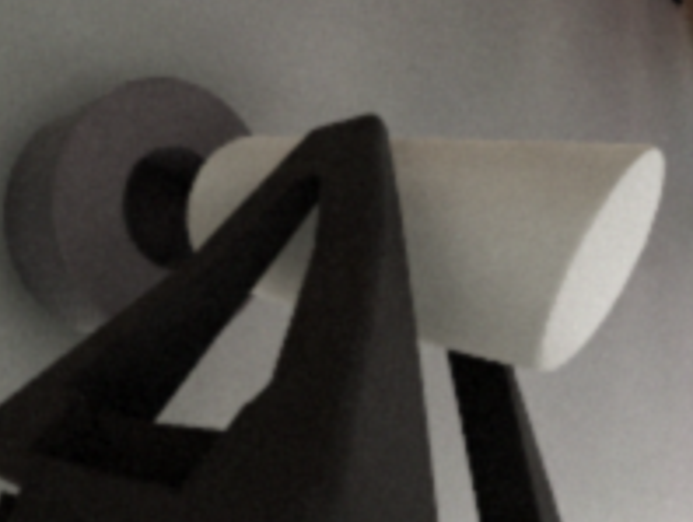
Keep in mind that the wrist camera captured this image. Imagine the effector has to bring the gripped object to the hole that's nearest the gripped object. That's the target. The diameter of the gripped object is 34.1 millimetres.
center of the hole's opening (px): (177, 207)
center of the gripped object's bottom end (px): (249, 213)
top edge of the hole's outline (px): (168, 145)
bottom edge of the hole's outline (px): (187, 269)
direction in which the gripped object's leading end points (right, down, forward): [-0.67, -0.06, 0.74]
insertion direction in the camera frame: [-0.71, 0.11, 0.70]
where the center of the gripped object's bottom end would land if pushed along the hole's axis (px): (149, 226)

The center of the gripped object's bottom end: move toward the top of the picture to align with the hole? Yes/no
yes

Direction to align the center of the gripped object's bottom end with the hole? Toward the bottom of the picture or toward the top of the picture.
up

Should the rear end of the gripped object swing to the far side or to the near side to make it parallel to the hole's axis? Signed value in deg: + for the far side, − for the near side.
4

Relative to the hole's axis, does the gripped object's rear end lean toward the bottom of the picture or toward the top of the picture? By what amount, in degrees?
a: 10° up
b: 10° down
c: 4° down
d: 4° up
b

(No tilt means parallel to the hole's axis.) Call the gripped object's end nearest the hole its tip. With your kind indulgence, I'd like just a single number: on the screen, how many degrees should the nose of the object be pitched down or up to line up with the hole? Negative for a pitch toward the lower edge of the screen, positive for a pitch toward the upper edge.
-10°

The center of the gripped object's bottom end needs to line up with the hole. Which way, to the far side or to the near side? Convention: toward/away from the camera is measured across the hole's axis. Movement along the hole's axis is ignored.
far side

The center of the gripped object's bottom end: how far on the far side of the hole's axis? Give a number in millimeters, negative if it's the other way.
-10.1
